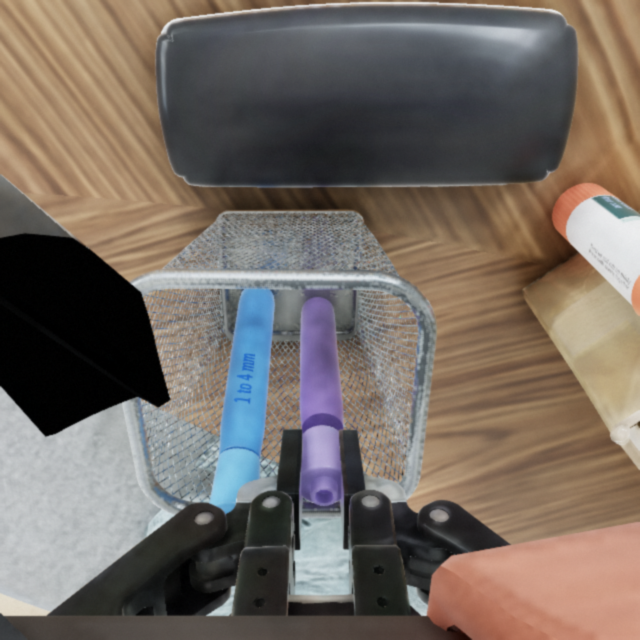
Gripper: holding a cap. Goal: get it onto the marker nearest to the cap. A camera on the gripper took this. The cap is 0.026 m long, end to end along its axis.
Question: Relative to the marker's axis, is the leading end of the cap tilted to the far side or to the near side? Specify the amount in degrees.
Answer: 1° to the near side

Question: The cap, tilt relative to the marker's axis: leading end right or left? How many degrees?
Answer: 1° left

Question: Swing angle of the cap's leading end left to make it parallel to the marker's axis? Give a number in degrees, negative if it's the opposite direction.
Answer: -1

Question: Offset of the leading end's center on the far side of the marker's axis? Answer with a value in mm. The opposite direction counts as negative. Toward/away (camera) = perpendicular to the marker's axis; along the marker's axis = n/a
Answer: -0.7

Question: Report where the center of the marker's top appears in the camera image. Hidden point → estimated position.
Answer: x=322, y=429

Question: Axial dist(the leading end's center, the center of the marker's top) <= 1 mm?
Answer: No

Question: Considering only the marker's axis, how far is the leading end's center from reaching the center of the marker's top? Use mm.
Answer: 7.0 mm

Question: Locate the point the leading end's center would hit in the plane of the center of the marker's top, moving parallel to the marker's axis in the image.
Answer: x=321, y=428

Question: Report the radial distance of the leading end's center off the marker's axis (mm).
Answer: 0.8
